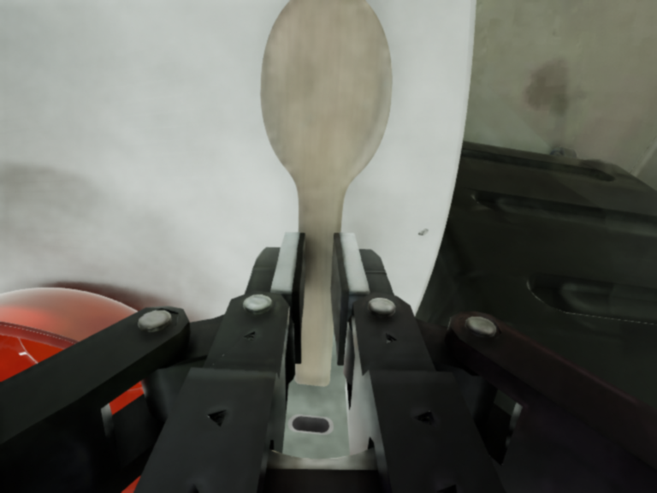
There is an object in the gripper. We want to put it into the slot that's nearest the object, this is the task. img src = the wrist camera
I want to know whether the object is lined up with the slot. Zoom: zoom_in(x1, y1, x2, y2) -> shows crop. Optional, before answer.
zoom_in(200, 270, 400, 470)
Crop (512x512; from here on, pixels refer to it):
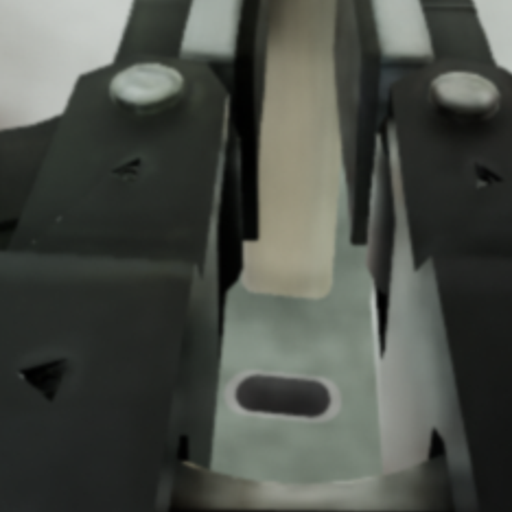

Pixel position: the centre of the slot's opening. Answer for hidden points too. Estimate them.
[282, 395]

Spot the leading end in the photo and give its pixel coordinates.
[286, 287]

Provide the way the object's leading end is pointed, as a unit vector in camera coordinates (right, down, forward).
[-0.05, 0.87, 0.50]

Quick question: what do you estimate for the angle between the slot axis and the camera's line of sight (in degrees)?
29

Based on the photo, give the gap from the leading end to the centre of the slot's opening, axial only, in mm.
14.0

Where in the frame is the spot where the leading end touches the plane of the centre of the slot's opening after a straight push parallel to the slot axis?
[285, 338]

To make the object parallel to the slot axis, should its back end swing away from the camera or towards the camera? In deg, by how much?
5° towards

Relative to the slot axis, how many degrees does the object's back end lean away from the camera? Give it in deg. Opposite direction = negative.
5

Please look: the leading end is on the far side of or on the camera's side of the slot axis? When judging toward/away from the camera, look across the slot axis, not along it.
Far side
